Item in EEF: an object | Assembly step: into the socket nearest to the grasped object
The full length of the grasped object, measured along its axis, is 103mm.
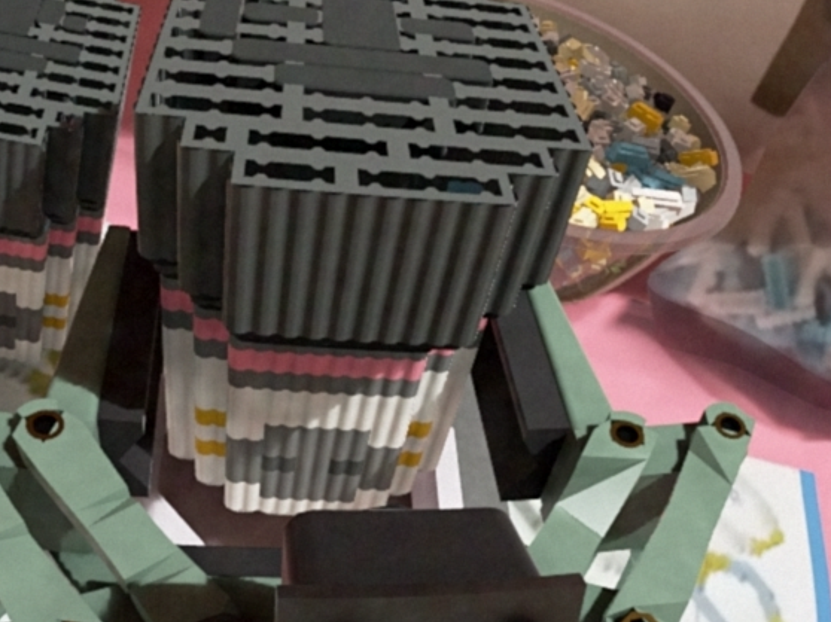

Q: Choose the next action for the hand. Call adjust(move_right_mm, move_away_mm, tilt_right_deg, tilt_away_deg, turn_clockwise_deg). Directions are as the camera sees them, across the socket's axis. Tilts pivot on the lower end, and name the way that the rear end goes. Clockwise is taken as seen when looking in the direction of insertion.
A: adjust(3.2, -5.2, 9, -1, 0)
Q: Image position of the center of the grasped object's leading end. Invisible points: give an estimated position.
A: (303, 426)
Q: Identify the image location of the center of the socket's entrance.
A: (303, 462)
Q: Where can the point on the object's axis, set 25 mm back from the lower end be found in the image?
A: (313, 353)
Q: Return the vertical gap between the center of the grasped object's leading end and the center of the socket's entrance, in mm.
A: 6.6
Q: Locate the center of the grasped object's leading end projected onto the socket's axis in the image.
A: (309, 447)
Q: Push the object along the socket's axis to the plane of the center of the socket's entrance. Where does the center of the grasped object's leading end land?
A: (297, 441)
